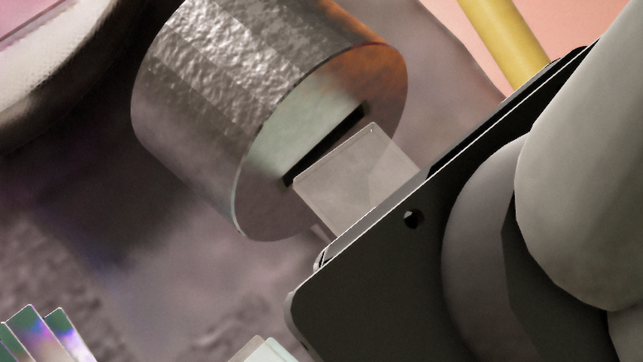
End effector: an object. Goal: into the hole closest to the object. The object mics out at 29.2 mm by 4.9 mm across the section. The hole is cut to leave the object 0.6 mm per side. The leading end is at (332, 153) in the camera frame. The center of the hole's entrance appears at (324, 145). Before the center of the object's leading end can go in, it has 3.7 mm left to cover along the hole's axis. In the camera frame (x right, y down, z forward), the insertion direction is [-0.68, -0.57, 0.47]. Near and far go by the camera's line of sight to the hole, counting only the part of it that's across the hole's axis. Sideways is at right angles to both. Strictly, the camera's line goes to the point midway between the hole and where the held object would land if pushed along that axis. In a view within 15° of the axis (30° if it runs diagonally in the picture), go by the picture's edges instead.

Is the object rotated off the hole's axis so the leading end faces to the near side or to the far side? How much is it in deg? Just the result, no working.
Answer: 10° to the near side

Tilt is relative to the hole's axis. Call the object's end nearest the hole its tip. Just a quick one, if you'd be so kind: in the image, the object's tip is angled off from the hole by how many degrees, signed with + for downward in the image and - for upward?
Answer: -7°

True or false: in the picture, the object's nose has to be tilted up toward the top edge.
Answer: False

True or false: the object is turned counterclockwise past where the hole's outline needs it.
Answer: False
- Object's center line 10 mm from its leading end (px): (356, 179)
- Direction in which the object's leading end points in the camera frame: [-0.65, -0.70, 0.31]
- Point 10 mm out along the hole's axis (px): (349, 166)
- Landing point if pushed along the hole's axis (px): (323, 145)
